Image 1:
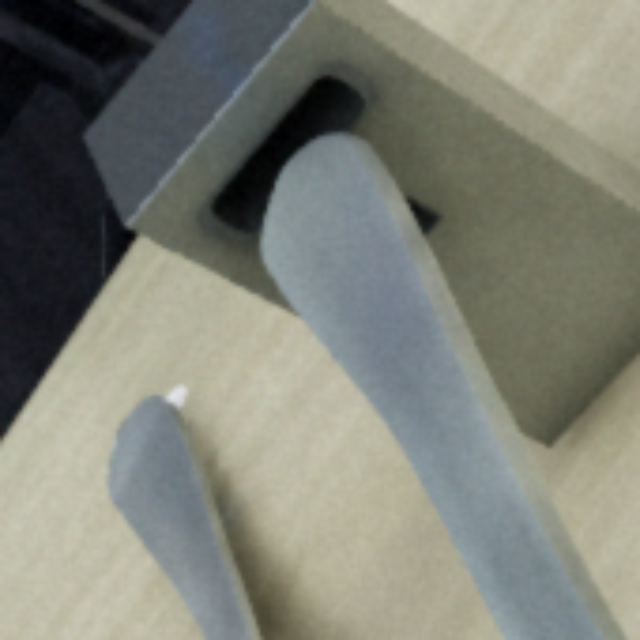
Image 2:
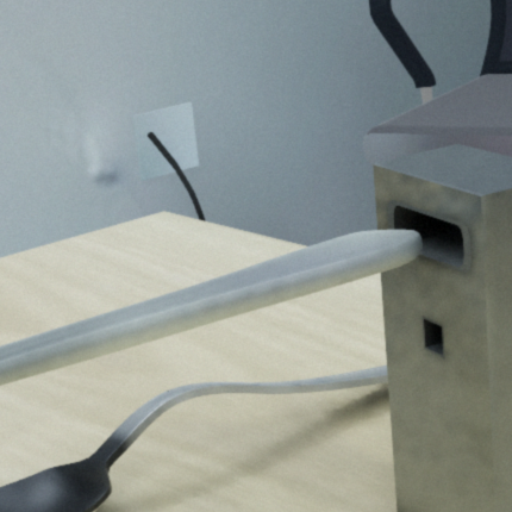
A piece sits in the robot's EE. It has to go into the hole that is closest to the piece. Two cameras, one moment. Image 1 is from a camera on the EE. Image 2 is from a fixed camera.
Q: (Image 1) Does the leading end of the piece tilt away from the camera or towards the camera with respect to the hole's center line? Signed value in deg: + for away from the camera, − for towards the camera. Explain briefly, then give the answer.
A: If it were straight, the piece would be seen about 38° from end-on
It's seen about 41° from end-on
Its tail end leans 41 - 38 = 3° away from the camera, so its leading end points towards the camera
So: -3
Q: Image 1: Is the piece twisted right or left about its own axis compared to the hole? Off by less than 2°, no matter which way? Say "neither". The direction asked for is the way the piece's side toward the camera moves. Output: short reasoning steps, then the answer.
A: Across its leading end, its midline runs from (273, 198) to (317, 135)
Matched to the hole, that would run from (270, 196) to (321, 137)
So it's rolled about 7° left
So: left
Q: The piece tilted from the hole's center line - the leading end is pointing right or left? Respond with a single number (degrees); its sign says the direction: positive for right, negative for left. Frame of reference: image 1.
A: -1
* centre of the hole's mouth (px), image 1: (289, 156)
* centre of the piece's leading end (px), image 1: (295, 167)
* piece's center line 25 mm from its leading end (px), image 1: (367, 289)
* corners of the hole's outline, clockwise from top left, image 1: (324, 69), (374, 101), (255, 240), (203, 211)
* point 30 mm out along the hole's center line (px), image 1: (368, 296)
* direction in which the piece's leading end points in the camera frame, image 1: [-0.41, -0.63, 0.66]
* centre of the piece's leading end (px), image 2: (414, 237)
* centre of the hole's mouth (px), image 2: (427, 236)
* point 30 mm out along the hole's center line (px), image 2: (295, 269)
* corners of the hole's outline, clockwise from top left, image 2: (392, 203), (462, 226), (464, 270), (395, 244)
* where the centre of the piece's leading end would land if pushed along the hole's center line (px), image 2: (428, 234)
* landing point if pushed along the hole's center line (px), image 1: (287, 153)
